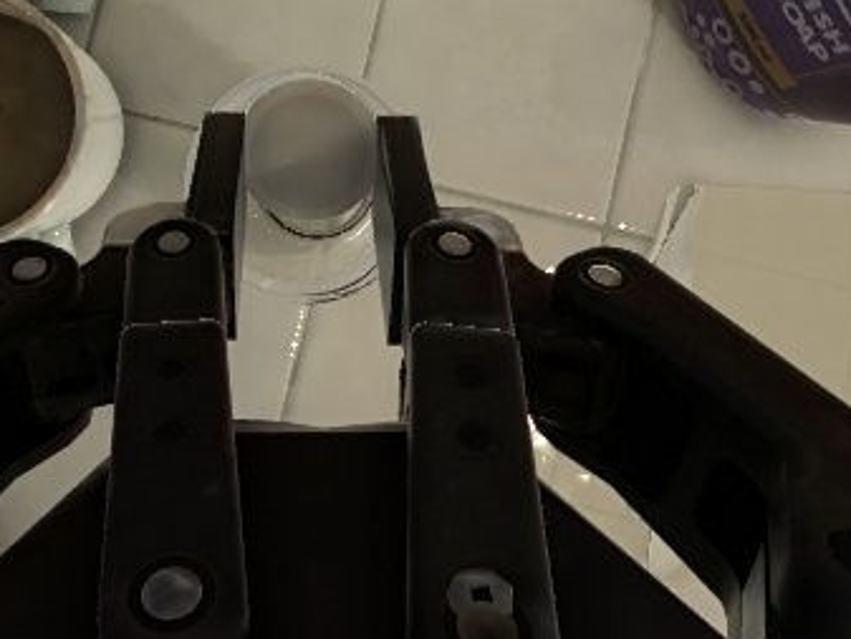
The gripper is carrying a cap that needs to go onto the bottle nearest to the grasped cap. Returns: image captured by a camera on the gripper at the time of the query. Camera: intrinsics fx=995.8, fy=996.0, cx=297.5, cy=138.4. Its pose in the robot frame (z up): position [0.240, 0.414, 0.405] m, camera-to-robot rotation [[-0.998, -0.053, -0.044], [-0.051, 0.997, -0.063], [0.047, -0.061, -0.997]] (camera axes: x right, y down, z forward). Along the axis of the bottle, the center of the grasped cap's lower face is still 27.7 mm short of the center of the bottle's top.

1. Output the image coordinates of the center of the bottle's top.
(318, 178)
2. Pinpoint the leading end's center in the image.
(306, 141)
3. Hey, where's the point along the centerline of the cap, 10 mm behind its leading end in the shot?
(308, 149)
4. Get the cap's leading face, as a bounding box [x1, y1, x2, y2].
[236, 70, 377, 210]
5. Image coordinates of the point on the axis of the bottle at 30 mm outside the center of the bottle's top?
(329, 175)
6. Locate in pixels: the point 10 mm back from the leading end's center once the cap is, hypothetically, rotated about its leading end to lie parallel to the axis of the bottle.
(310, 137)
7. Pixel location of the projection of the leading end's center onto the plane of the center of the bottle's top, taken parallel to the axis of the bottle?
(299, 148)
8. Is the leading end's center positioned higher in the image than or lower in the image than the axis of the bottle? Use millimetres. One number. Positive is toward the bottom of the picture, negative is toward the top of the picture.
-6.3
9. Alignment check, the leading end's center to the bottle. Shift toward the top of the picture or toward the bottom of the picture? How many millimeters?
down, 6.3 mm
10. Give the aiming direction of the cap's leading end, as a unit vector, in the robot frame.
[-0.01, -0.21, -0.98]
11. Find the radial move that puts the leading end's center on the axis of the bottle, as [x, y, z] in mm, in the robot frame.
[-4.3, 6.1, 0.0]
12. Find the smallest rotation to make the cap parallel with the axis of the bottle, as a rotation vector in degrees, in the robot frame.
[12, -1, 0]
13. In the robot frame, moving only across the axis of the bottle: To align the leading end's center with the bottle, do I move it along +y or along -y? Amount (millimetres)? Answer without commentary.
+y, 6.1 mm
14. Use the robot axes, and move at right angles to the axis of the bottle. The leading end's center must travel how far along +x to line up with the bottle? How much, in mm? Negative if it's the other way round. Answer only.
-4.3
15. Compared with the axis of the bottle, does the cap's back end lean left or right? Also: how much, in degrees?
left, 1°
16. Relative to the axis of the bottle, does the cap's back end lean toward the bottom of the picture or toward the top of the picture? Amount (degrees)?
down, 12°
